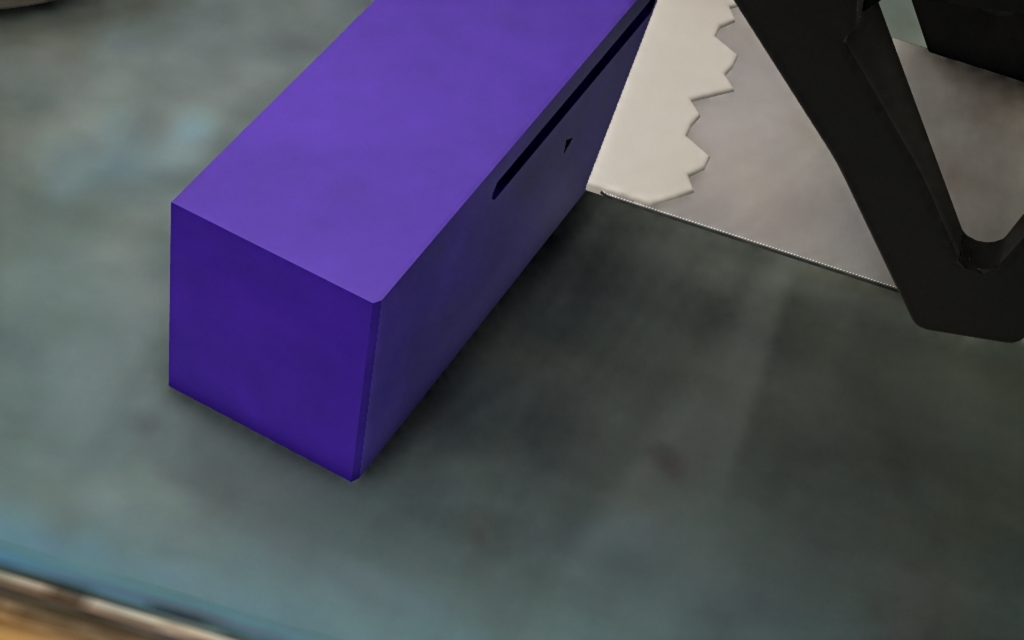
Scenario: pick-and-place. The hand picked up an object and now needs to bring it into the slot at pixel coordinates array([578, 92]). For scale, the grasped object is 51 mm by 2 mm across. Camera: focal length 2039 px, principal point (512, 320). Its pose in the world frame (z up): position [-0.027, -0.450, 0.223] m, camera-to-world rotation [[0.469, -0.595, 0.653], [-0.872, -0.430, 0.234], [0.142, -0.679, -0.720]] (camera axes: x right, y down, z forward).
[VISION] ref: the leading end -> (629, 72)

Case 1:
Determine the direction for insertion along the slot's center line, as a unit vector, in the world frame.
[0.00, 1.00, 0.00]

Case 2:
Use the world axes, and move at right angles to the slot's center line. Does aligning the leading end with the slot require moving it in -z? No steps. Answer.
Yes
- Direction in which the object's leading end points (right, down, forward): [-0.95, -0.31, 0.06]
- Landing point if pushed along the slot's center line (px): (586, 52)
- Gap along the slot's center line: 0.71 cm

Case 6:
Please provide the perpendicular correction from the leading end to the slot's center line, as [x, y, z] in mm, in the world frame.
[0.5, 0.0, -8.0]

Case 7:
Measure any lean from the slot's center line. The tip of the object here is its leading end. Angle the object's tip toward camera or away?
away

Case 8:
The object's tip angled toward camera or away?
toward

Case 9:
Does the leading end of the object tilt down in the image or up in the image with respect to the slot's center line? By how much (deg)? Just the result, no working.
Down, 7°

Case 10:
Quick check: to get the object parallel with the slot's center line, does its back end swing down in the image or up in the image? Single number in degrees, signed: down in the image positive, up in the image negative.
7
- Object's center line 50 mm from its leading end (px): (967, 180)

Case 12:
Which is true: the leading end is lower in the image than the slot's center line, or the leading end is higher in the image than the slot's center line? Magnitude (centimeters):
Higher, 0.58 cm

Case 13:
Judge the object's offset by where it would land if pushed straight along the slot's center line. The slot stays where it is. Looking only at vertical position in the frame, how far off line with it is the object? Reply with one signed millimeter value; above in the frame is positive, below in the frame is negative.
+5.8 mm

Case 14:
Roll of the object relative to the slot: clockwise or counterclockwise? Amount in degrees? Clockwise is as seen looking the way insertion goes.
0°

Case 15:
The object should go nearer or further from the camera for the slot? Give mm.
Further, 5.5 mm.

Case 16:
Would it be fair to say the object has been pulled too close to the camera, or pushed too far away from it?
pulled
